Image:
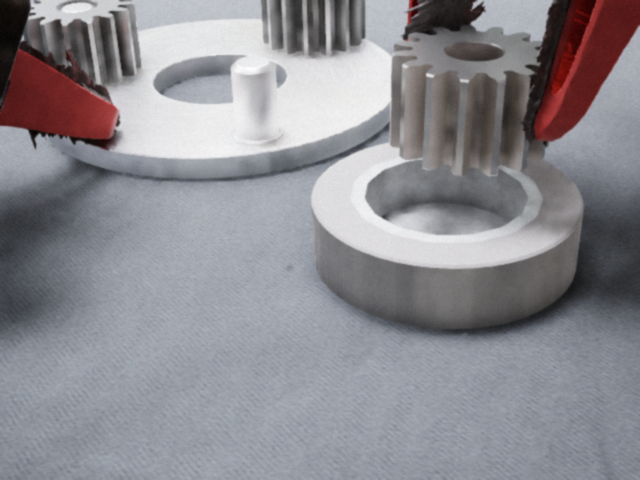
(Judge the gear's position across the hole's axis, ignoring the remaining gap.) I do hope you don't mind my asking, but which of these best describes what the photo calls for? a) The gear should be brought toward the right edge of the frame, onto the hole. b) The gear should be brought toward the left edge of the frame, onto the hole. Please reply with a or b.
b
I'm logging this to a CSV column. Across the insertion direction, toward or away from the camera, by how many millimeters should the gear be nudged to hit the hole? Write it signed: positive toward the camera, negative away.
5.3
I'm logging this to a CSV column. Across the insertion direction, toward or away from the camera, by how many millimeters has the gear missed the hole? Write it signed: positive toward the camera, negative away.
-5.3
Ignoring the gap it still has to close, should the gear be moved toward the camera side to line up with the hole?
Yes
